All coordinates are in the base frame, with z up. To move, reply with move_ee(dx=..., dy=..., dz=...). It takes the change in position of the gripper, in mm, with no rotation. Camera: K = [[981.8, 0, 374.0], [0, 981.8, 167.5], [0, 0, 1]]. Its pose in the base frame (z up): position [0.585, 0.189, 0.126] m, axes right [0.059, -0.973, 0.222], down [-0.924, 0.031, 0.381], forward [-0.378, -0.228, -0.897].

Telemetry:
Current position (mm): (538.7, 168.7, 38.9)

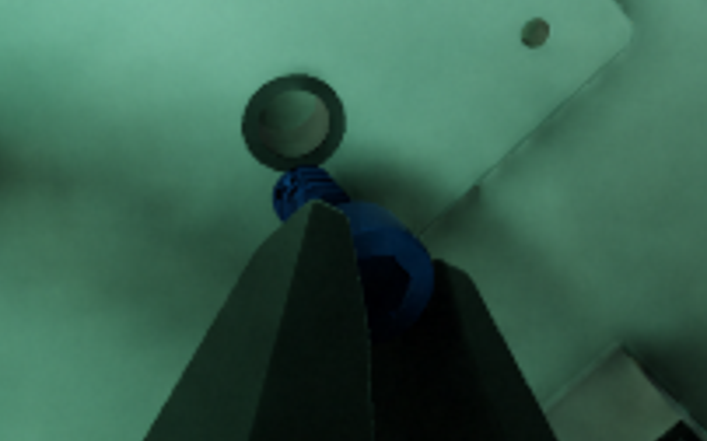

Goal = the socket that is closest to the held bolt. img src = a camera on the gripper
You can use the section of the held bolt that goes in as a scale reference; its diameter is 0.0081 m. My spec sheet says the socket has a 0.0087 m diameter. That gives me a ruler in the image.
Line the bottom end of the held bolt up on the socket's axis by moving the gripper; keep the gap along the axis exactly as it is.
move_ee(dx=8.5, dy=1.0, dz=0.0)
